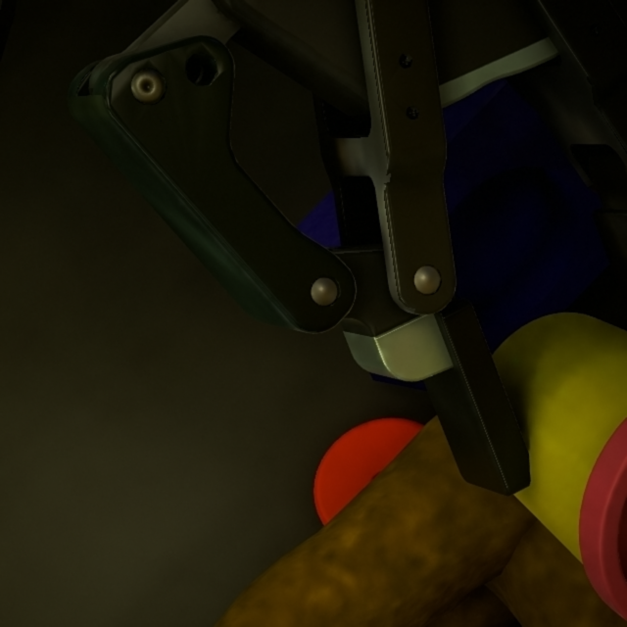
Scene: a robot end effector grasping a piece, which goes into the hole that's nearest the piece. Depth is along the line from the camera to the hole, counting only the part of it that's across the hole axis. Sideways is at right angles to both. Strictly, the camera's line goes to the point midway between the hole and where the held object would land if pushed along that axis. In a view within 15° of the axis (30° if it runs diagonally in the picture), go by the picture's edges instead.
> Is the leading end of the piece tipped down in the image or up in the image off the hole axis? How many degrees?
Down, 4°
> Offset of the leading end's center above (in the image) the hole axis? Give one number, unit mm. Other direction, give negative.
-18.5
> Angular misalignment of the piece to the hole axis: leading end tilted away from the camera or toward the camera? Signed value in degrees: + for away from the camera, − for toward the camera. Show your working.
If it were straight, the piece would be seen about 48° from end-on
It's seen about 38° from end-on
Its tail end leans 48 - 38 = 10° toward the camera, so its leading end points away from the camera
Final answer: 10
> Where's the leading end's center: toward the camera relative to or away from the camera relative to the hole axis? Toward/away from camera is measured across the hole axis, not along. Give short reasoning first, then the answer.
Leading end at (550, 399), hole at (504, 249)
Gap along the axis ≈ 55.6 mm
Pushed straight in, it lands at (404, 275)
Its miss has a component of 61.1 px toward the camera
Scale that way ≈ 3.28 px/mm
Offset = 61.1 / 3.28 = 18.6 mm
Final answer: Toward
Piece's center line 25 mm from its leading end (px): (619, 445)
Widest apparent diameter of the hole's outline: 181 px
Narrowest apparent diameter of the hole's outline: 126 px
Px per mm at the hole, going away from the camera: 3.2
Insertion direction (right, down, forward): [-0.49, -0.46, 0.74]
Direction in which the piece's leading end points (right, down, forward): [-0.42, -0.31, 0.85]
